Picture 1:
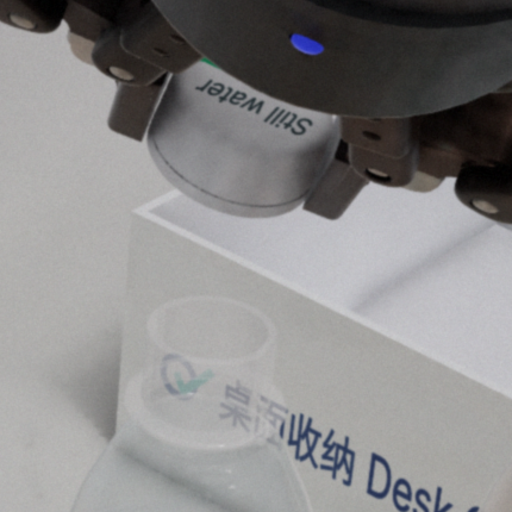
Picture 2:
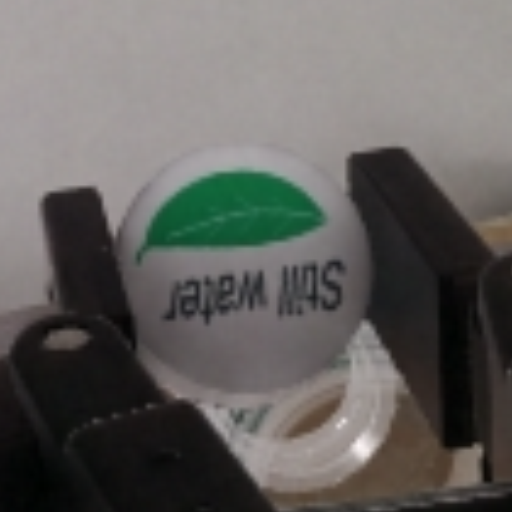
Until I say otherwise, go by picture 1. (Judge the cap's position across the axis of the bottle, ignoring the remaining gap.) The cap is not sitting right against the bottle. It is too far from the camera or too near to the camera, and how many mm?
Too far from the camera, by 4 mm.

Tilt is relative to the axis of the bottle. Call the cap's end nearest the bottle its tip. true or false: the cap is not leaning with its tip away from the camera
false

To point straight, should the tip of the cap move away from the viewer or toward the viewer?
toward

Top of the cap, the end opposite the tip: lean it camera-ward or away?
Away

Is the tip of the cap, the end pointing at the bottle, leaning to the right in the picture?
No

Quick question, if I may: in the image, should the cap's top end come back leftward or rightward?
It should come back 13° leftward.
